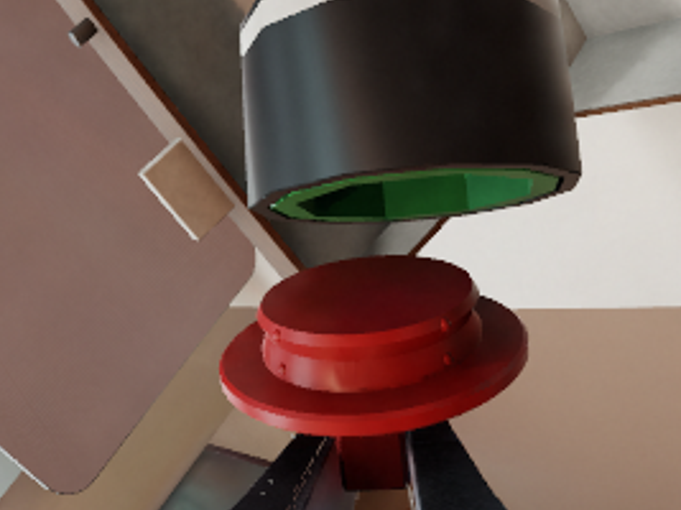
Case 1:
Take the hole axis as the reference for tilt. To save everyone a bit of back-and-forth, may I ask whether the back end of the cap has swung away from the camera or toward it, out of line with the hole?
Away

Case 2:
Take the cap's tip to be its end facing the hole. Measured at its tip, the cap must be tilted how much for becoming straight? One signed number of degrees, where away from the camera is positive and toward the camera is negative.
+24°

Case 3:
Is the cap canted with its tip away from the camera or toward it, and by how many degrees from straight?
Tip toward the camera, 24°

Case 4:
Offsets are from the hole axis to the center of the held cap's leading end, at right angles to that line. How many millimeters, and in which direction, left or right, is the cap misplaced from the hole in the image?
11 mm, left
